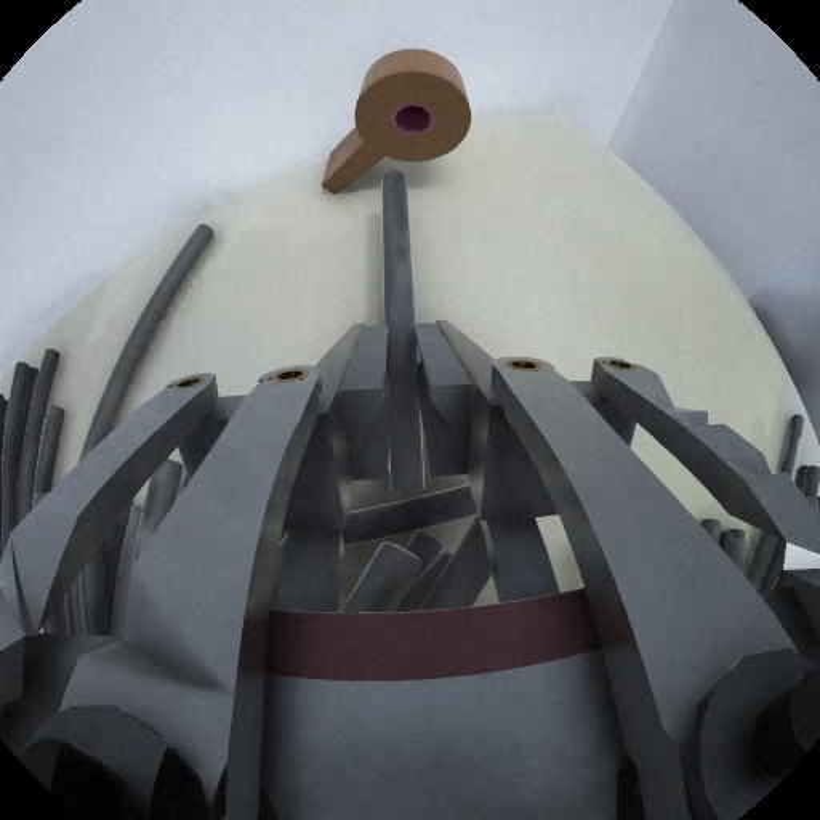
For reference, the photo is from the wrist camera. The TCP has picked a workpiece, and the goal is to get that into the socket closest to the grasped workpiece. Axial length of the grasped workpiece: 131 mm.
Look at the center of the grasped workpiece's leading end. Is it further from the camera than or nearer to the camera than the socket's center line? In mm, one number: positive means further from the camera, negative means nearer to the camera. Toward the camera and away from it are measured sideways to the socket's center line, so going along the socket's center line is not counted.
20.0
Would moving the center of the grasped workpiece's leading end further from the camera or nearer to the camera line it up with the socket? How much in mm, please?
20.0 mm nearer
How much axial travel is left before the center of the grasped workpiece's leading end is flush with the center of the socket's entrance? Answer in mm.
19.8 mm
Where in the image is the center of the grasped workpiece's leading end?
(393, 176)
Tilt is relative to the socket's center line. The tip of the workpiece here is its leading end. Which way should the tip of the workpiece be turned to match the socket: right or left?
Right
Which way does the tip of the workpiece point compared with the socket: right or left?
Left
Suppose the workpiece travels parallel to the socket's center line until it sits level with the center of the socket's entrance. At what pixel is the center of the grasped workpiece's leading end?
(395, 153)
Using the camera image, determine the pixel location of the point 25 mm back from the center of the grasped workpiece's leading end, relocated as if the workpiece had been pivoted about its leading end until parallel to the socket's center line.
(391, 212)
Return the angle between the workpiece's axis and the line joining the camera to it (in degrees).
44
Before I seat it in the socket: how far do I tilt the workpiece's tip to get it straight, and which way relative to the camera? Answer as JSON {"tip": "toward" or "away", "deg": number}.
{"tip": "away", "deg": 6}
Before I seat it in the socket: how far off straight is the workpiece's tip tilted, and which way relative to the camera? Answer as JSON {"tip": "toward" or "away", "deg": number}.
{"tip": "toward", "deg": 6}
